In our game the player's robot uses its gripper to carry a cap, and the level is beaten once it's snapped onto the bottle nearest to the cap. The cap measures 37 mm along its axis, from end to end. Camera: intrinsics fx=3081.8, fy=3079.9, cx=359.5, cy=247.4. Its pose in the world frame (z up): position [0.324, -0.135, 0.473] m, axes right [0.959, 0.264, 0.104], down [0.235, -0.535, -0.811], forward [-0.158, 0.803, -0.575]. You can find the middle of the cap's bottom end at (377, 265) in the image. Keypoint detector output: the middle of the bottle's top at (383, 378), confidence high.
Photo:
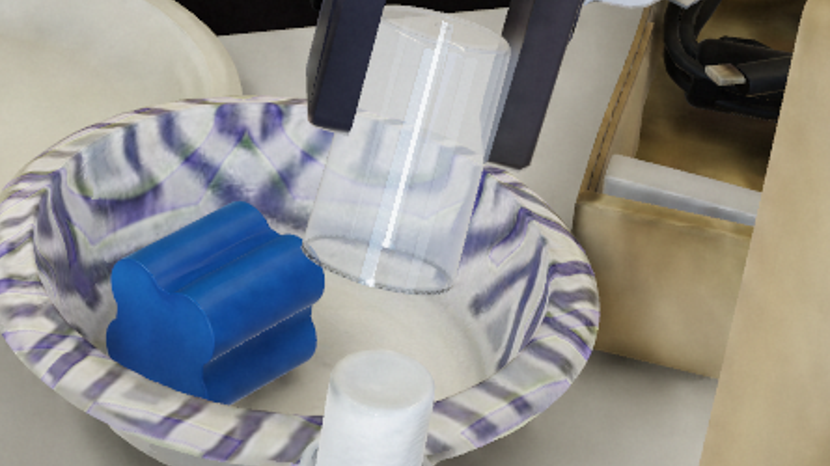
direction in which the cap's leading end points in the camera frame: [-0.25, 0.93, 0.27]
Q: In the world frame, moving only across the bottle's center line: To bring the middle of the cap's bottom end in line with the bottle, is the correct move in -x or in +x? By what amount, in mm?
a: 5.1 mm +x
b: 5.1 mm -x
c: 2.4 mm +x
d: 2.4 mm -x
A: c
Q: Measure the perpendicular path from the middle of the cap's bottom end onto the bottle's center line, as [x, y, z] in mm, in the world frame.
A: [2.4, 4.1, 0.0]
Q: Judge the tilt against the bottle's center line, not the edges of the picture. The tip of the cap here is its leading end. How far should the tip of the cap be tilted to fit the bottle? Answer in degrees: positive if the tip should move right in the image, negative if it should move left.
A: +7°
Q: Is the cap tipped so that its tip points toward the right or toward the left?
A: Its tip points toward the left.
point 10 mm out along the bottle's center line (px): (390, 326)
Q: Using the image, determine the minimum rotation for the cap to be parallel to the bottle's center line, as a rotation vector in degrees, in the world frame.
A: [20, -4, 0]
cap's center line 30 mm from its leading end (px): (430, 71)
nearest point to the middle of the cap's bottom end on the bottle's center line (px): (400, 254)
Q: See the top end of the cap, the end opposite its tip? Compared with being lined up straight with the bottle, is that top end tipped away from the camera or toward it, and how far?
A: Away from the camera, 19 degrees.
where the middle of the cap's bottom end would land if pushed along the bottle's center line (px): (360, 390)
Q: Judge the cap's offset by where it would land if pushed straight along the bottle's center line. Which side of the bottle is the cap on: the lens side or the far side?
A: the lens side
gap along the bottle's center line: 23.3 mm
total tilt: 21°
